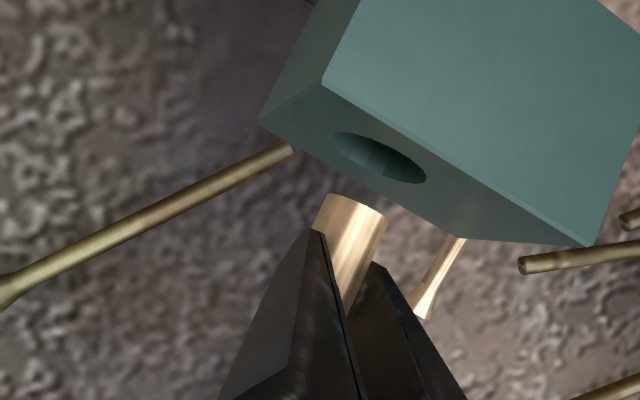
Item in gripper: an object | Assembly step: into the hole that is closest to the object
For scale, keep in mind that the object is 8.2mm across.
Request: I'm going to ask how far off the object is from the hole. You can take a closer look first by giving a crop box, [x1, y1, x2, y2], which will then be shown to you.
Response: [260, 80, 460, 280]
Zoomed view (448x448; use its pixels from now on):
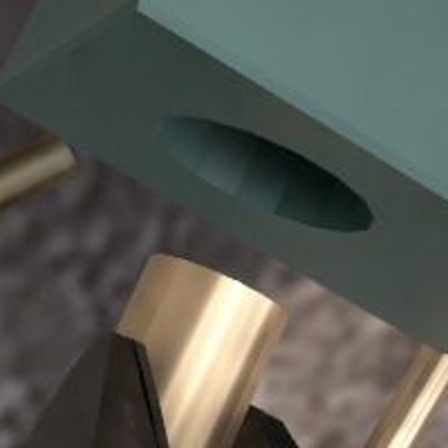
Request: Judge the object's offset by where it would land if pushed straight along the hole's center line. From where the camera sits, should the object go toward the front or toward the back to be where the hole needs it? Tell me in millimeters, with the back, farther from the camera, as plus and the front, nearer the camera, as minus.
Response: +2.5 mm
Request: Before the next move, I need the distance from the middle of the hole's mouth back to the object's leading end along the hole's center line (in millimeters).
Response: 7.5
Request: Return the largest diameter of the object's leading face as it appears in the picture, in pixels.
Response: 150
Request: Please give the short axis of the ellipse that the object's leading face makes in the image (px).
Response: 25
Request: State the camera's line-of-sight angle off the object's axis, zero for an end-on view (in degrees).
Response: 80
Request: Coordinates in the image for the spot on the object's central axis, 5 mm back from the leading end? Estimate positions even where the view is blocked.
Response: (181, 369)
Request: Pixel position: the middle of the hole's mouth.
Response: (262, 176)
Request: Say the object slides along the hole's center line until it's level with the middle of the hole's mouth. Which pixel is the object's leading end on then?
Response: (274, 168)
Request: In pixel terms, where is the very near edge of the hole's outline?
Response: (277, 143)
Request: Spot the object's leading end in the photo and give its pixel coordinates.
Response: (219, 287)
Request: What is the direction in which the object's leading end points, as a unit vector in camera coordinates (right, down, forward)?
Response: [0.42, -0.90, 0.15]
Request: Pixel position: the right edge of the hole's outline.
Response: (372, 226)
